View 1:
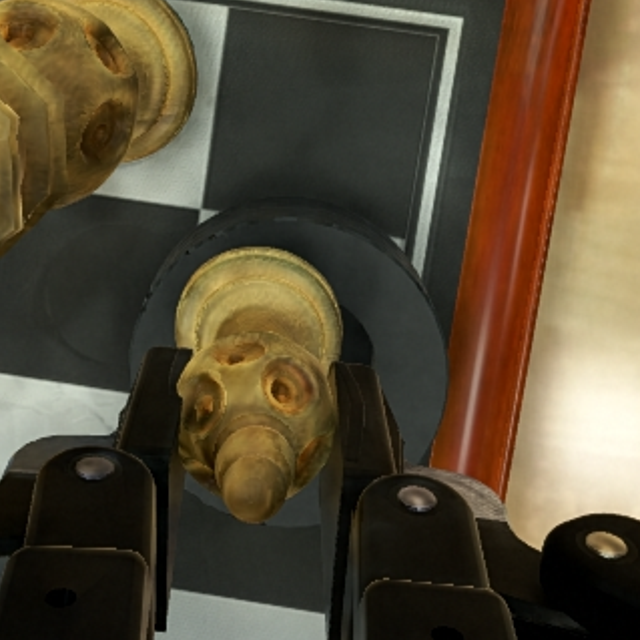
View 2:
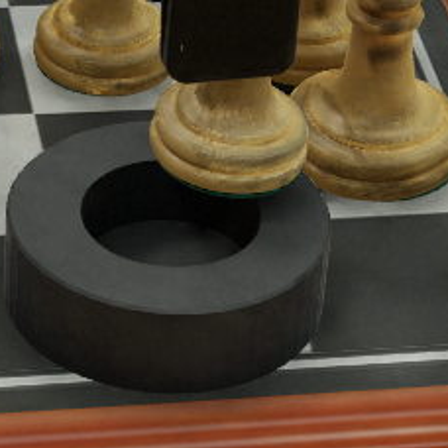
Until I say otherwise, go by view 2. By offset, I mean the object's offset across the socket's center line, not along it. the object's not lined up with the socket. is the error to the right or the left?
to the right
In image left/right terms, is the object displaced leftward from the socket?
No
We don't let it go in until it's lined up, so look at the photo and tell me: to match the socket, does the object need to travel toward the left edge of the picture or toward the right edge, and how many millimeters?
Toward the left edge, 9 mm
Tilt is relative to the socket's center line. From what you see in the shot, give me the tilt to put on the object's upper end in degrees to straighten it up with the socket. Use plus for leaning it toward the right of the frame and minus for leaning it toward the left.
-3°
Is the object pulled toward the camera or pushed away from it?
pushed
